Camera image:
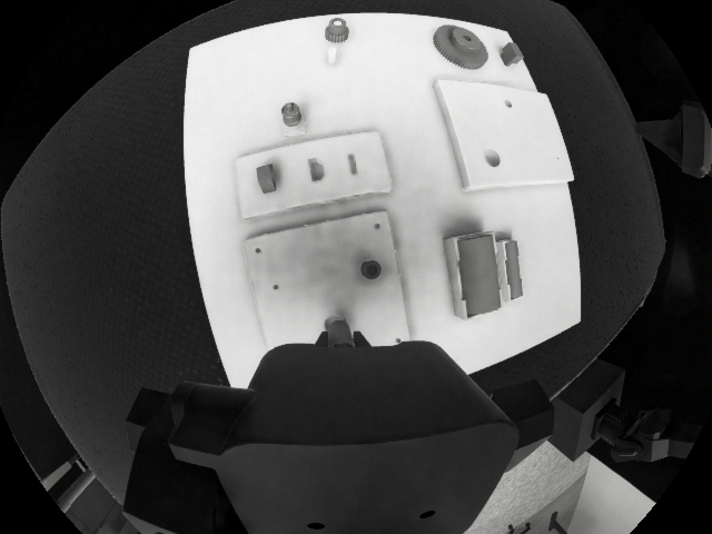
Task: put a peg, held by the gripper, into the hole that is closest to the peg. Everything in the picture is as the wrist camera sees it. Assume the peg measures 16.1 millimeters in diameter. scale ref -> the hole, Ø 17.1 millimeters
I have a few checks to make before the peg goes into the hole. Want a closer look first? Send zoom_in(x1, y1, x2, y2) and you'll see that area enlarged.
zoom_in(290, 270, 410, 390)
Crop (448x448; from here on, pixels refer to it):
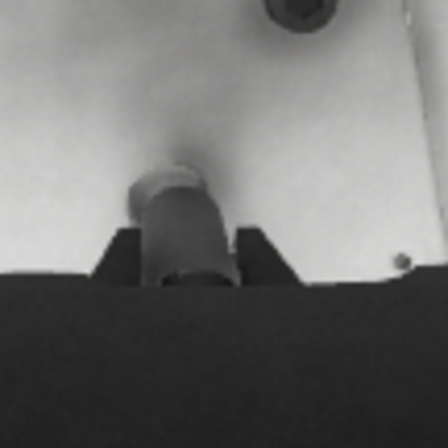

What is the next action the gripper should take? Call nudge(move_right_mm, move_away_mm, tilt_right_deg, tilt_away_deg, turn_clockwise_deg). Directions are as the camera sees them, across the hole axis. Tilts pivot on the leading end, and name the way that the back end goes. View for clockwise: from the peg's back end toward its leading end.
nudge(-2.0, -3.0, 0, 0, 0)

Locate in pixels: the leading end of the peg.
x=181, y=223

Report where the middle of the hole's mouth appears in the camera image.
x=169, y=206

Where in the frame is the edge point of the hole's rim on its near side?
x=164, y=165

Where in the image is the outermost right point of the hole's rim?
x=212, y=201

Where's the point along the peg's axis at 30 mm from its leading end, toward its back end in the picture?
x=189, y=275

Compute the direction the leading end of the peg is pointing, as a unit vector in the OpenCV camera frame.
[-0.10, -0.06, 0.99]

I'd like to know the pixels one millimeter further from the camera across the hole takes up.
4.7

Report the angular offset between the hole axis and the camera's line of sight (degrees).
16 degrees

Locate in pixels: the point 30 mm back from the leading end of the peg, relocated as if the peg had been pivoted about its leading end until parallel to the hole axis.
x=189, y=274

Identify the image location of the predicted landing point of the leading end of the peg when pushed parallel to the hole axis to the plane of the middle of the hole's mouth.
x=181, y=219
